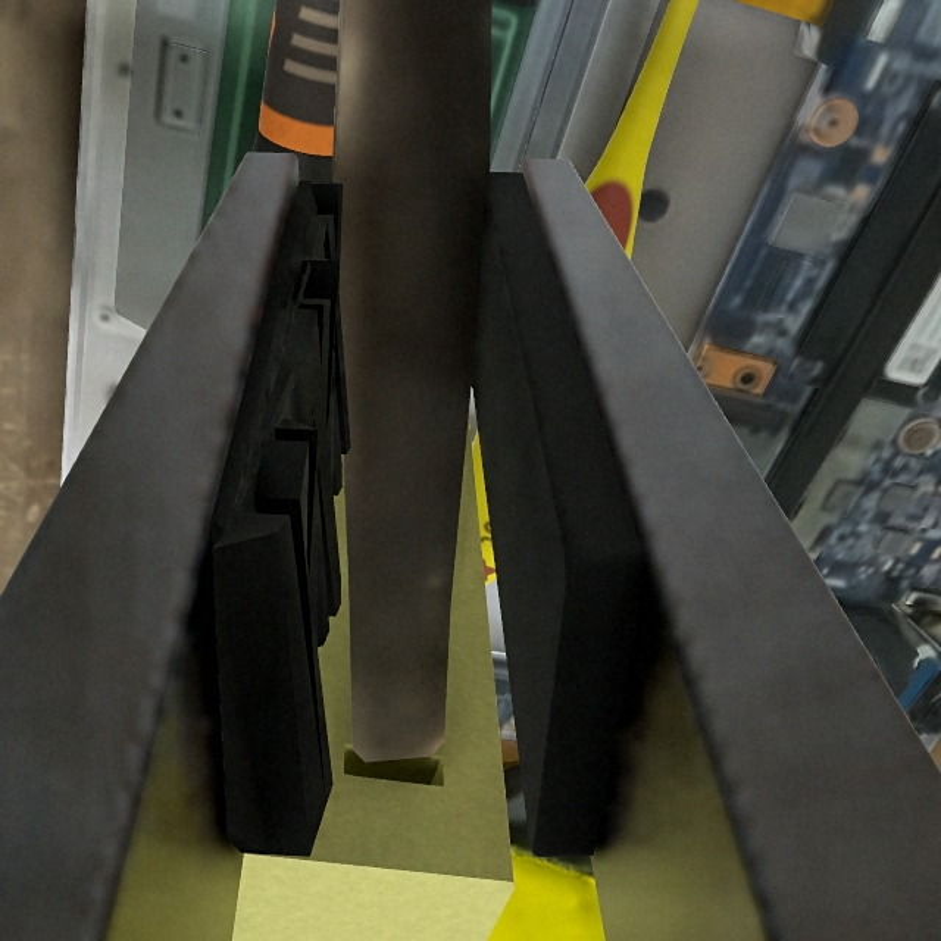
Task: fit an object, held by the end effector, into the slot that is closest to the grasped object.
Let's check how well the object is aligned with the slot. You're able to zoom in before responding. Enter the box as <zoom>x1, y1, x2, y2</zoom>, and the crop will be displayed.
<zoom>270, 520, 610, 860</zoom>
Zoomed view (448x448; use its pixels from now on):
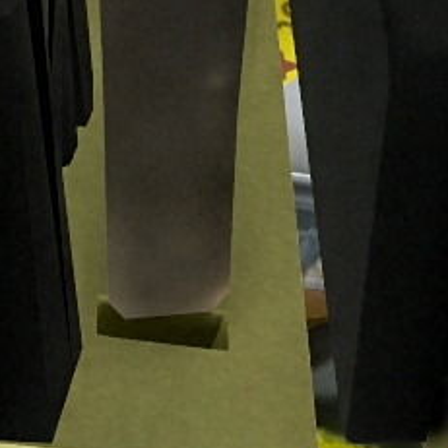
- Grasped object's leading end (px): (167, 305)
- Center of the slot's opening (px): (163, 322)
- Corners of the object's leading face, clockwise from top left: (111, 299), (219, 290), (222, 311), (113, 320)
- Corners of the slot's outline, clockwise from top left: (98, 294), (227, 311), (228, 351), (96, 335)
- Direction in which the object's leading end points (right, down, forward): [-0.06, 0.82, 0.56]
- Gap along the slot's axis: 4.4 mm
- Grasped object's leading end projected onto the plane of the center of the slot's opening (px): (155, 337)
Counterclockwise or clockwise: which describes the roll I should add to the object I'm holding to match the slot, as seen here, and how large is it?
Clockwise, 5.0°.
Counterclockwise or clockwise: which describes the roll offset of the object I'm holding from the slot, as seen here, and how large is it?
Counterclockwise, 5.0°.
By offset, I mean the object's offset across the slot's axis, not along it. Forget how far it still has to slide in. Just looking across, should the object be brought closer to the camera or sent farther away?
farther away
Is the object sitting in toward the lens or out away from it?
in
